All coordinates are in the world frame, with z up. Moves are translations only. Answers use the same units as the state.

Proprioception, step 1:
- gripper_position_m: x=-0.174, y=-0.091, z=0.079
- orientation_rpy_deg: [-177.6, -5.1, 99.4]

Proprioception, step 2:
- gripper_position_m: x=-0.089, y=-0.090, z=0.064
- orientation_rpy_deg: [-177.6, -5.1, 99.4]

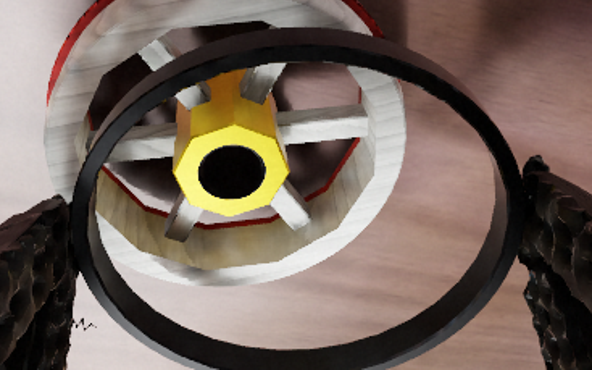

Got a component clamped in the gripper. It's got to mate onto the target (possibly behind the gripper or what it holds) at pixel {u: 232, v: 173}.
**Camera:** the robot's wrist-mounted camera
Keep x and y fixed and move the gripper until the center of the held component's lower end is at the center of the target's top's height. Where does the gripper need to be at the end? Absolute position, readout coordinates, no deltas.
x=-0.089, y=-0.090, z=0.057
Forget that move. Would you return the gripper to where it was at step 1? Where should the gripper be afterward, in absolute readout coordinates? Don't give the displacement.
x=-0.174, y=-0.091, z=0.079
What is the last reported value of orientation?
[-177.6, -5.1, 99.4]
